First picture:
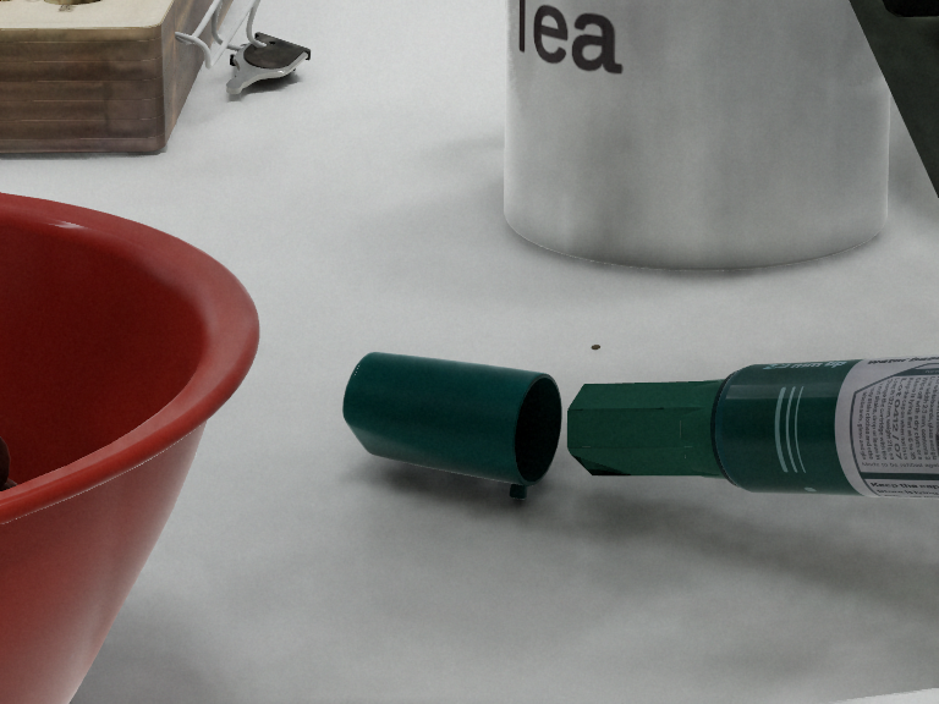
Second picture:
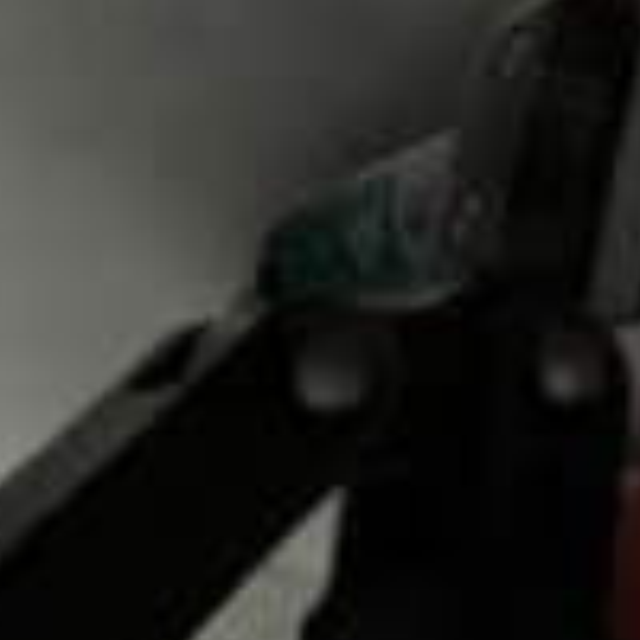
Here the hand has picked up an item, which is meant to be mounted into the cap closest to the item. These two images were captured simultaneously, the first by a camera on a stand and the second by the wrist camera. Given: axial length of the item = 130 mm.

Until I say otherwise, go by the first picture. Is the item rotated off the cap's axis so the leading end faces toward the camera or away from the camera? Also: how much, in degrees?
Away, 14°

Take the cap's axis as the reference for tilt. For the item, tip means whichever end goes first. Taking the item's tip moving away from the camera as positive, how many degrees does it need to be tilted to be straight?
-14°

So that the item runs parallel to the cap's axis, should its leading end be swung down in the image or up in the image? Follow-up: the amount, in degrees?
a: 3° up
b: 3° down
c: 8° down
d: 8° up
d

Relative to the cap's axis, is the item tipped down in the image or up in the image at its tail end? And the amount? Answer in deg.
Up, 8°

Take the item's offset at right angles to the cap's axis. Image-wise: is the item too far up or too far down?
Too far up

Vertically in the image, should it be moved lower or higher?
Lower

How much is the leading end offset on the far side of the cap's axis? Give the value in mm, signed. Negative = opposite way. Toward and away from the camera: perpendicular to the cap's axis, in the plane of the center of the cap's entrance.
3
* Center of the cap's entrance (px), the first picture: (537, 429)
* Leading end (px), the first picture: (594, 430)
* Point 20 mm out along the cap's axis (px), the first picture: (651, 449)
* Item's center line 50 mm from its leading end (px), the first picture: (864, 427)
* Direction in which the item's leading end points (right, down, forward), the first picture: [-0.77, 0.03, 0.63]
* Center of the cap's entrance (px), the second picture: (311, 287)
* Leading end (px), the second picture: (305, 260)
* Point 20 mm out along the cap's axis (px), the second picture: (351, 240)
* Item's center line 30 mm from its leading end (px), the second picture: (390, 236)
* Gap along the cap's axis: 8 mm
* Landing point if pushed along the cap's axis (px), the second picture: (290, 279)
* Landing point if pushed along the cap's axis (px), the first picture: (547, 422)

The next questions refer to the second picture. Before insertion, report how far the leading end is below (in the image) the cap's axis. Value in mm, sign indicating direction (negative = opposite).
0

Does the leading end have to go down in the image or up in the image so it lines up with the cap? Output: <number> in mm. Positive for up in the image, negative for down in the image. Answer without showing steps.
0
